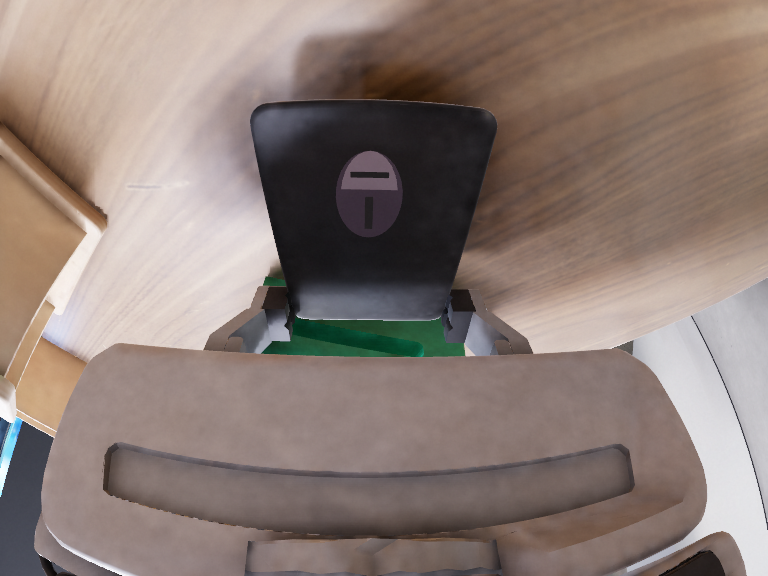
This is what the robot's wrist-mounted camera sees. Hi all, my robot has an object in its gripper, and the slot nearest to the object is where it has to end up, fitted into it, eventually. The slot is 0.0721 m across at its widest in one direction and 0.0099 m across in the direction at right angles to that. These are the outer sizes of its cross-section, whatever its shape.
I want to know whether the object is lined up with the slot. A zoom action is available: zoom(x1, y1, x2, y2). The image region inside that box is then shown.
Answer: zoom(230, 50, 630, 450)
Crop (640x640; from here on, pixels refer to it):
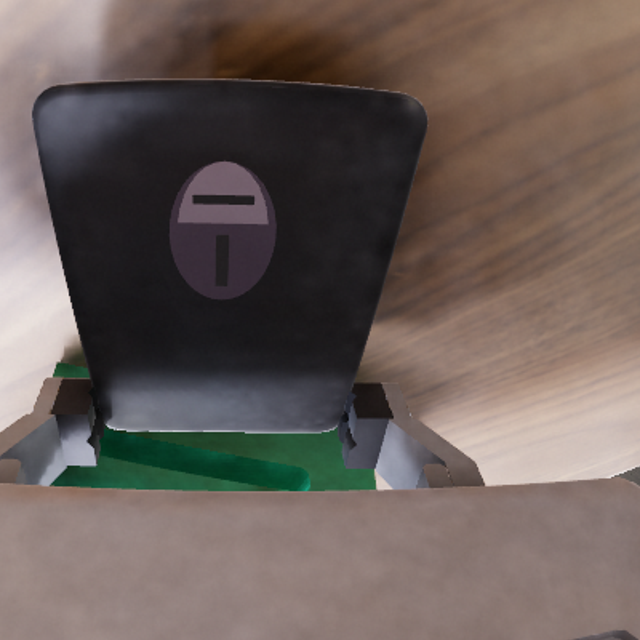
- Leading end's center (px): [221, 428]
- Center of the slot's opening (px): [203, 462]
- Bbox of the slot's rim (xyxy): [89, 429, 309, 491]
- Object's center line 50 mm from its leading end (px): [224, 300]
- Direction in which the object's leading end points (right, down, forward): [-0.05, 0.61, 0.79]
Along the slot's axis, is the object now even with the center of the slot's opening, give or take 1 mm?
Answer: No
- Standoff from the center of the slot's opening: 21.6 mm
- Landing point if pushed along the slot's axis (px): [203, 466]
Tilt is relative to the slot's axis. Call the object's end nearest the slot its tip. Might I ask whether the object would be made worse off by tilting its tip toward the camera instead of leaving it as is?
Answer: No
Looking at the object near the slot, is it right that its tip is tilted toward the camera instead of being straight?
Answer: No
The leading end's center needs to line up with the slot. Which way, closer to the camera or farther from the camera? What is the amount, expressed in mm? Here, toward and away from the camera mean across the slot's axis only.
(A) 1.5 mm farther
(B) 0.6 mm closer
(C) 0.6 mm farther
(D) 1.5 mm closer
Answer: A
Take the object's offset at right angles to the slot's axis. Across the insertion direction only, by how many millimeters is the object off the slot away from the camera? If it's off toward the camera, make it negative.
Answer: -1.5 mm
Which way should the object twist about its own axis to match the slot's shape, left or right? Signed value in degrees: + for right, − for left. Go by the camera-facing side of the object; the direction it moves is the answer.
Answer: -3
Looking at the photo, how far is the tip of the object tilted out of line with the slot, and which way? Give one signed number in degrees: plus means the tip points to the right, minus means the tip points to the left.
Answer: 13°
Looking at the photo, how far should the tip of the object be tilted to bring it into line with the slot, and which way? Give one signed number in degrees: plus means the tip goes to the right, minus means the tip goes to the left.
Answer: -13°
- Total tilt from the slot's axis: 15°
